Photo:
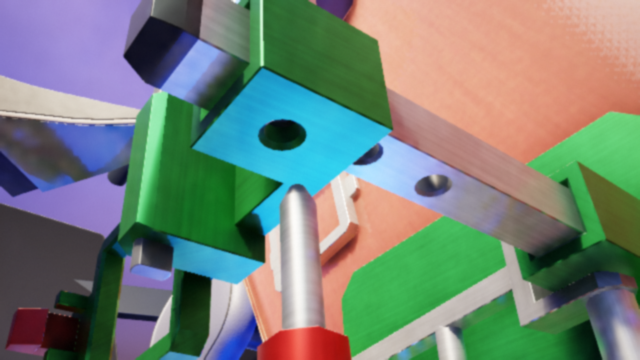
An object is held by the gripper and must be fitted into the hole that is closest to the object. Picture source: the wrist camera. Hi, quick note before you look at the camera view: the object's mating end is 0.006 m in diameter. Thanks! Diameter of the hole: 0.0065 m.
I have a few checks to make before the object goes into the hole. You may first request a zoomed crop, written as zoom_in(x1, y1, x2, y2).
zoom_in(100, 0, 460, 360)
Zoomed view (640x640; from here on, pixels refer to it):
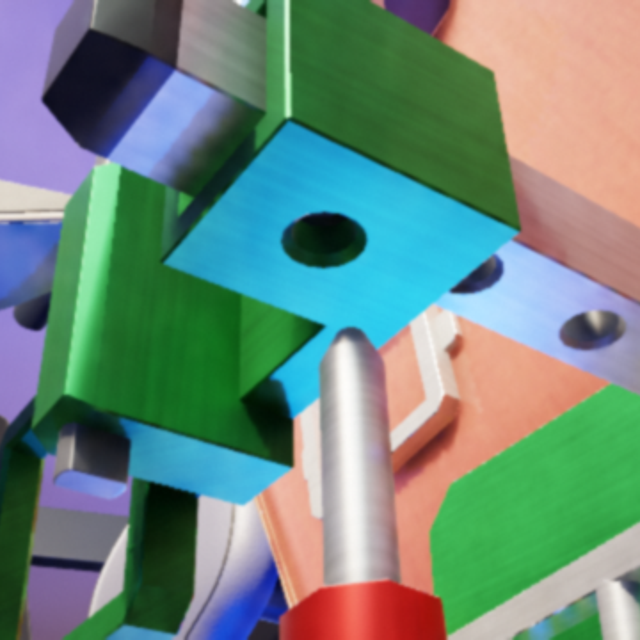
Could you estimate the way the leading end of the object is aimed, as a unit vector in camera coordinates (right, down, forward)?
[-0.06, -0.73, 0.68]
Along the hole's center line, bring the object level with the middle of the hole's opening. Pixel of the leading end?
(344, 234)
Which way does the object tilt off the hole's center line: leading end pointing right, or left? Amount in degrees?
0°
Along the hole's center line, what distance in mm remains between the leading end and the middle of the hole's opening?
12.3 mm
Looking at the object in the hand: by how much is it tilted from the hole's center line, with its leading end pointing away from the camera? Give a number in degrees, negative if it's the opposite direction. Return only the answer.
7
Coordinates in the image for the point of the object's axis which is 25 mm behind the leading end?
(362, 573)
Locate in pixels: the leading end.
(350, 335)
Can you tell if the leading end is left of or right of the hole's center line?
right
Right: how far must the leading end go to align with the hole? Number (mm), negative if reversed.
-2.1
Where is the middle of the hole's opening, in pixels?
(324, 239)
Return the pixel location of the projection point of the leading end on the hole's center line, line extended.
(328, 339)
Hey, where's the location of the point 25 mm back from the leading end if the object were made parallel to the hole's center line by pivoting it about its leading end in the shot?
(364, 589)
